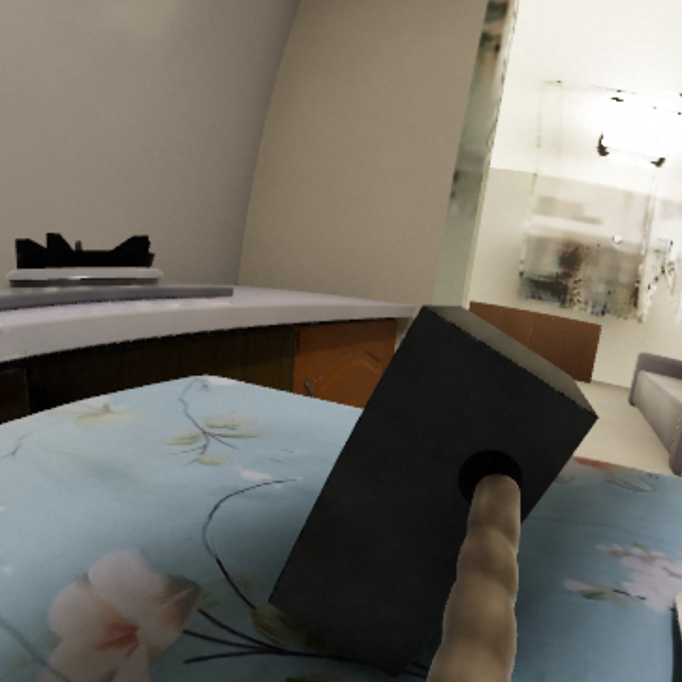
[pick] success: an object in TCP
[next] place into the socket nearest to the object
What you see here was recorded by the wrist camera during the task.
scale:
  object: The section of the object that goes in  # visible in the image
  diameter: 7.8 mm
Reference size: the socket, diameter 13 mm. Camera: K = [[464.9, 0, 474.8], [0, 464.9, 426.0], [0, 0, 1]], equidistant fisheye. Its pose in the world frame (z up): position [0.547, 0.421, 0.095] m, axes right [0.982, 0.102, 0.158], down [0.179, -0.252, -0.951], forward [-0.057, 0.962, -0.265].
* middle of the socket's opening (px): [490, 481]
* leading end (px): [497, 493]
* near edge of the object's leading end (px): [501, 472]
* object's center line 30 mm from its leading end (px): [483, 596]
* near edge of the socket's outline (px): [495, 450]
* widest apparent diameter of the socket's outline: 66 px
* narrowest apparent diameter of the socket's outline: 61 px
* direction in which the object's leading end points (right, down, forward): [0.10, -0.26, 0.96]
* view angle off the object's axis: 23°
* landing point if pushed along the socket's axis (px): [501, 469]
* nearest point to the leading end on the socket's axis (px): [485, 506]
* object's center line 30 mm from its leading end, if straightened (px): [482, 594]
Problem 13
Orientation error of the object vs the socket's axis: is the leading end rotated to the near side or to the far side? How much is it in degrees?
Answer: 0°
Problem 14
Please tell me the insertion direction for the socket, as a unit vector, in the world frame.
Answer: [0.00, 1.00, 0.00]
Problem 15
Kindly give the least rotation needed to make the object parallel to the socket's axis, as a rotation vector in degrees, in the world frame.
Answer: [0, 0, 0]
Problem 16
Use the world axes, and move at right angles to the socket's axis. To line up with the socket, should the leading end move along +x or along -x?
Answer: -x
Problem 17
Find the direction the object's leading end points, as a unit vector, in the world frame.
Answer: [-0.01, 1.00, 0.00]
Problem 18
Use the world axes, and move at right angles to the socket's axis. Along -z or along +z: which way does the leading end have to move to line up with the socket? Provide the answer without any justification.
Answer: -z
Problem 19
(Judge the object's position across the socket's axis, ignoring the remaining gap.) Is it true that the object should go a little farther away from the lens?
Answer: Yes
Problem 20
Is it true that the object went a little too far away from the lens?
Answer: No
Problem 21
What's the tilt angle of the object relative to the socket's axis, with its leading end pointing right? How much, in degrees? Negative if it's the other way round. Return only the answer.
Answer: 0
